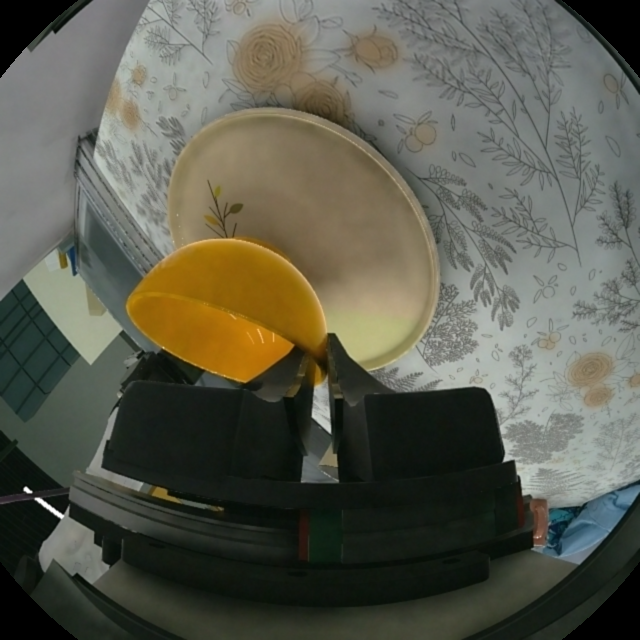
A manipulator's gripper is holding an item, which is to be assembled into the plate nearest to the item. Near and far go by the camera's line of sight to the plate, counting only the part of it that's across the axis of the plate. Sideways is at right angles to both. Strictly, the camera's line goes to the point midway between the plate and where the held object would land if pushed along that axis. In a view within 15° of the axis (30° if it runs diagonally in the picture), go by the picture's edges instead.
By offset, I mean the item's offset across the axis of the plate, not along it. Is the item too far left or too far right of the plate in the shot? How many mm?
Left, 12 mm
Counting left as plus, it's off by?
12 mm
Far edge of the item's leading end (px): x=239, y=284
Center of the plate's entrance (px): x=274, y=273
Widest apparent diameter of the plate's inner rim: 297 px
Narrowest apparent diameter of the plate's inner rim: 220 px
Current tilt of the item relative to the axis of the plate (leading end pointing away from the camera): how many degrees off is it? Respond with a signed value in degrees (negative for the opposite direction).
-2
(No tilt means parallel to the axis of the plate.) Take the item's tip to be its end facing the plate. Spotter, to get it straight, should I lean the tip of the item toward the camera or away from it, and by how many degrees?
Away from the camera, 2°
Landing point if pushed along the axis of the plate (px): x=266, y=256
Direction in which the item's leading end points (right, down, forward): [0.19, -0.86, 0.47]
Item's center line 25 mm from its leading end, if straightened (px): x=230, y=292
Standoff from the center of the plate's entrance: 13 mm
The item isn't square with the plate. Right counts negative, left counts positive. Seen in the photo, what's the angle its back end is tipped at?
-19°
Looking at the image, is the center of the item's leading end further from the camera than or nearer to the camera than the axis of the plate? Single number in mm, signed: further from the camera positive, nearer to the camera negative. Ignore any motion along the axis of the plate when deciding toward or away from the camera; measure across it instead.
-7
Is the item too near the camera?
Yes
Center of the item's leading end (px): x=254, y=267
